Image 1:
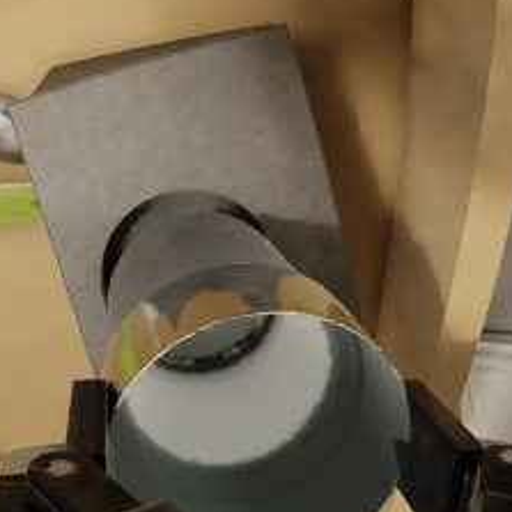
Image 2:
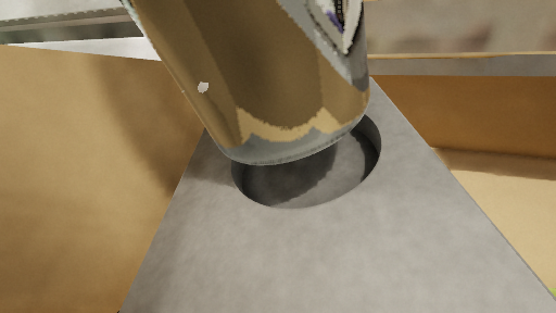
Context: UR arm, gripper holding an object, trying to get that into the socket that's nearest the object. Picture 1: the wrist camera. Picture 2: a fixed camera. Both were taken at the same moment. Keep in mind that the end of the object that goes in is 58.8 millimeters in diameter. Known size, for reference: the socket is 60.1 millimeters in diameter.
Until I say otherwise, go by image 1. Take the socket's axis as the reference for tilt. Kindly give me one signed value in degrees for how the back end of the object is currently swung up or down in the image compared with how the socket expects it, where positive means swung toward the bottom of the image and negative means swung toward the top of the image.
+8°

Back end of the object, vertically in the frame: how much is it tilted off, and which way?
8°, down

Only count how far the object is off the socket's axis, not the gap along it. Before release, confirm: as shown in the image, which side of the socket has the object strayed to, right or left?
Right

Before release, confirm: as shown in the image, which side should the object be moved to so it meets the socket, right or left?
Left

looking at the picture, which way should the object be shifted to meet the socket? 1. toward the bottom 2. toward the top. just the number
2

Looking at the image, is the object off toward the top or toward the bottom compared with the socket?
It's off toward the bottom of the image.

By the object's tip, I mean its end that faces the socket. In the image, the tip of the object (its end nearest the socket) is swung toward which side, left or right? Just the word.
left

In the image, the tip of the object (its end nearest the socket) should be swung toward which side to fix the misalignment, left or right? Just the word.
right
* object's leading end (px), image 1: (196, 293)
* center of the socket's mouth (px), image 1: (189, 278)
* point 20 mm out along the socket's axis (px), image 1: (192, 292)
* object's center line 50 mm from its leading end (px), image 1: (223, 360)
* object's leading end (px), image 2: (292, 126)
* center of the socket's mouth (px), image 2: (299, 143)
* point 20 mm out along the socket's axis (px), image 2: (286, 100)
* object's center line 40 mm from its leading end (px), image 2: (252, 12)
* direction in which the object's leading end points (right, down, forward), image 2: [0.34, 0.78, 0.52]
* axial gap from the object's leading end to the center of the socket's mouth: 6.3 mm
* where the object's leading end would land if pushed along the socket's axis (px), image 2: (296, 138)
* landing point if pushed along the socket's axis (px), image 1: (195, 288)
